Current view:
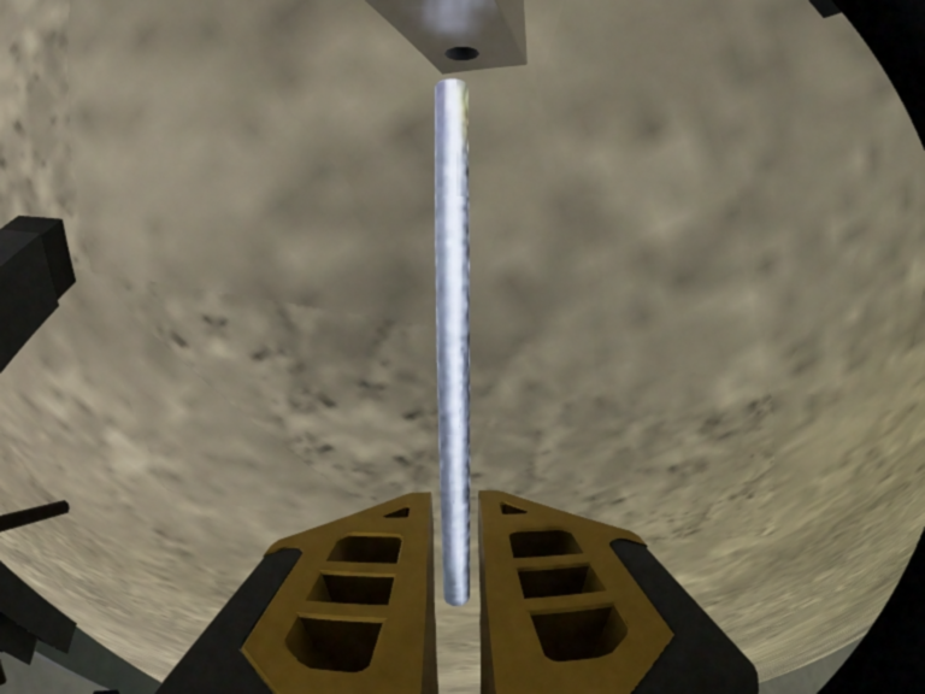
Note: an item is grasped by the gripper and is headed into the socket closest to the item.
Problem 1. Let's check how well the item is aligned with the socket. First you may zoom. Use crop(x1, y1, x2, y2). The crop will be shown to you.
crop(270, 0, 570, 300)
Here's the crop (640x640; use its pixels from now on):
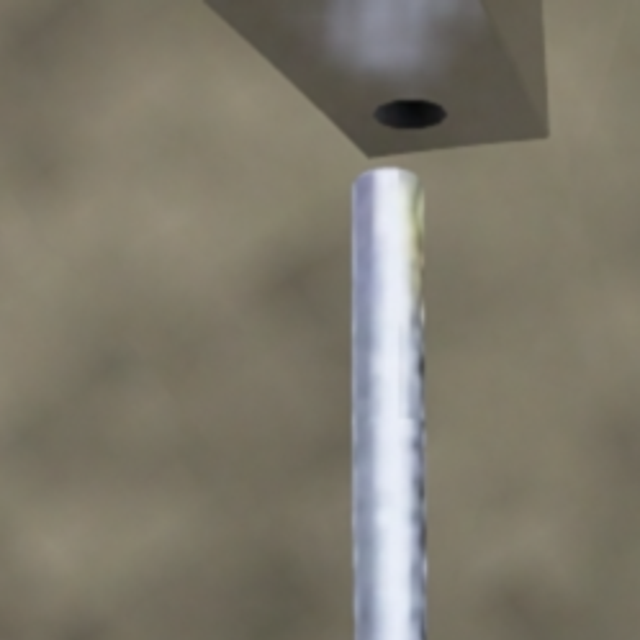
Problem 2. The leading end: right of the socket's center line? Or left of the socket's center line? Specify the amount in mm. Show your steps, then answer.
Leading end at [387, 178], socket at [410, 114]
Gap along the axis ≈ 8.4 mm
Pushed straight in, it lands at [386, 97]
Its miss has a component of 23.0 px left
Scale that way ≈ 10.95 px/mm
Offset = 23.0 / 10.95 = 2.1 mm
Final answer: 2.1 mm left
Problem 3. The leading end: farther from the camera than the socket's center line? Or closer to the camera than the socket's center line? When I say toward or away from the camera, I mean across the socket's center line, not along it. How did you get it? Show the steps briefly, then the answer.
Leading end at [387, 178], socket at [410, 114]
Gap along the axis ≈ 8.4 mm
Pushed straight in, it lands at [386, 97]
Its miss has a component of 17.9 px closer to the camera
Scale that way ≈ 4.5 px/mm
Offset = 17.9 / 4.5 = 4.0 mm
Final answer: closer
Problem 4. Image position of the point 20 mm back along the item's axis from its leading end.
[388, 393]
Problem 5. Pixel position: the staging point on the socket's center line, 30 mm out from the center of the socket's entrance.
[413, 417]
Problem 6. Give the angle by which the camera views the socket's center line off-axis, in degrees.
64
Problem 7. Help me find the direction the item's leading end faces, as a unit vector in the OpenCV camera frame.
[-0.01, -0.98, -0.20]
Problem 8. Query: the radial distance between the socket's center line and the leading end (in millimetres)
4.5
